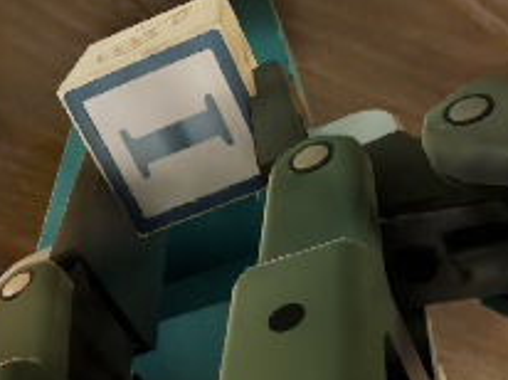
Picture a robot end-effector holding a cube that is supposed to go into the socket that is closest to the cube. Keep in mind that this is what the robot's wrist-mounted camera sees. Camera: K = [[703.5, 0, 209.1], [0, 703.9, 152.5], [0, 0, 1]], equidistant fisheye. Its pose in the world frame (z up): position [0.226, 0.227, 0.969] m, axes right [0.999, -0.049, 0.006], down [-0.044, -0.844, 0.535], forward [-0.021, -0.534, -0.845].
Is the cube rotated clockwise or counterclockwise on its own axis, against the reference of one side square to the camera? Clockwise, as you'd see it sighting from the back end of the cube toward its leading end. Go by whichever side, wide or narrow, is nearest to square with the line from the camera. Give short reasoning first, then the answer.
Across its leading end, its midline runs from (147, 201) to (288, 148)
Square to the camera, that would run from (146, 207) to (285, 143)
So it's rolled about 11° clockwise
So: clockwise
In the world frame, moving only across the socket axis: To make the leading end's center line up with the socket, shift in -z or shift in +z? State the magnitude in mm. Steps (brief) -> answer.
Move right ≈ -11.2 mm, along [0.91, 0.31, -0.27]
Move away from the camera ≈ -1.0 mm, along [-0.26, -0.09, -0.96]
z: -11.2 × -0.27 + -1.0 × -0.96 = 4.0 mm
So: +z, 4.0 mm
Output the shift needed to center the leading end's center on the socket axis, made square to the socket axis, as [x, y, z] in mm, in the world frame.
[-9.9, -3.3, 4.1]
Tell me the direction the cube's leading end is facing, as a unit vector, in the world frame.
[0.35, -0.92, 0.16]
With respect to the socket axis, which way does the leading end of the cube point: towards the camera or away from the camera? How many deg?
towards, 9 degrees
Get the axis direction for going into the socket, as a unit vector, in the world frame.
[0.32, -0.95, 0.00]
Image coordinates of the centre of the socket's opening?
(190, 255)
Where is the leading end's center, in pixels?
(216, 175)
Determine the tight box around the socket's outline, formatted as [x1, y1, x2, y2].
[115, 184, 271, 335]
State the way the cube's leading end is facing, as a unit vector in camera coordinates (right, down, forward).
[0.39, 0.85, 0.35]
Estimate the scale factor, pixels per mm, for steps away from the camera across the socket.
3.1
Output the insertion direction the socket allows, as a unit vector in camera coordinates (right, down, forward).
[0.37, 0.79, 0.50]
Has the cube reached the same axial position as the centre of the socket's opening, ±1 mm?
no
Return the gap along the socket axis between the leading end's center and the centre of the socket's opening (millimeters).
13.2 mm
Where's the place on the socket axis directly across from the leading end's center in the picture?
(163, 205)
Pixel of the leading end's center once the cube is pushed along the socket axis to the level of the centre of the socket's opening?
(240, 227)
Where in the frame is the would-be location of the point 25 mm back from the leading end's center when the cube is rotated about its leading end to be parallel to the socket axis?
(162, 61)
